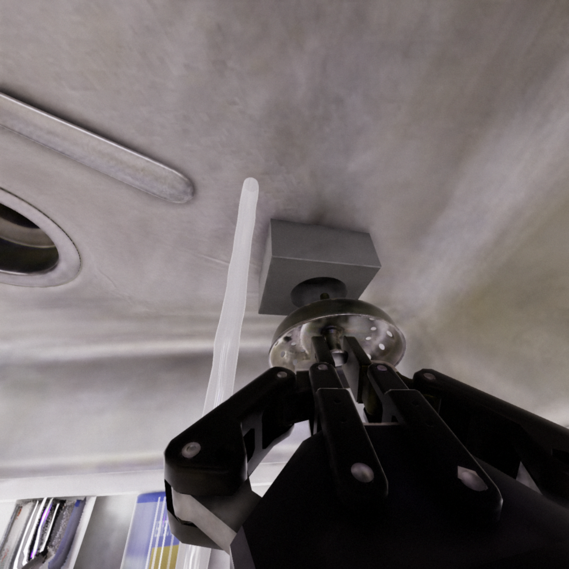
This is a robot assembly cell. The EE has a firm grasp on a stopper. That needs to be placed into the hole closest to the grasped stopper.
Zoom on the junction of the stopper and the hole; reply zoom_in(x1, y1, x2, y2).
zoom_in(260, 230, 440, 410)
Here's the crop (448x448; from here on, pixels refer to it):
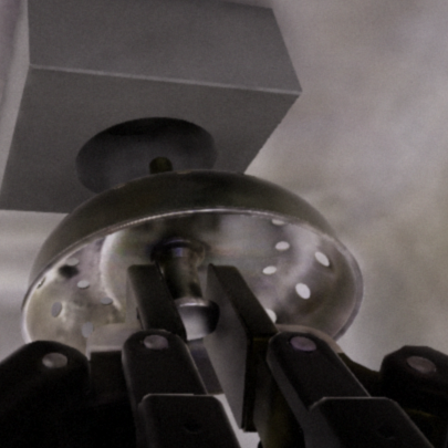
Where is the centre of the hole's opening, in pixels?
(145, 162)
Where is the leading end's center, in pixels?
(159, 163)
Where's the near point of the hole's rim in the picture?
(137, 118)
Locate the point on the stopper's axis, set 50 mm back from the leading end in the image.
(187, 314)
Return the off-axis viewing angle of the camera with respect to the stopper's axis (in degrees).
46 degrees
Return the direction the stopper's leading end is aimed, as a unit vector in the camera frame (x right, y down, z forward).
[-0.02, -0.68, 0.73]
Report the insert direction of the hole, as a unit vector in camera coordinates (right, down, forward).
[-0.05, -0.79, 0.61]
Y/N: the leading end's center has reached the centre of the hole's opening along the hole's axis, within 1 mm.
Yes
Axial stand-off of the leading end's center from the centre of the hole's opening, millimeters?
0.7 mm
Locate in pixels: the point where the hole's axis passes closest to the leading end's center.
(146, 164)
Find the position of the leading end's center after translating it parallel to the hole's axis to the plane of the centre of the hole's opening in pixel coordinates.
(159, 161)
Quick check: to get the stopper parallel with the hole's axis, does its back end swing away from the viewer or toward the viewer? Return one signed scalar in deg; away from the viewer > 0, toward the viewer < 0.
10
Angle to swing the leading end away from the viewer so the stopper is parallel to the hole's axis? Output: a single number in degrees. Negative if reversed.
-10
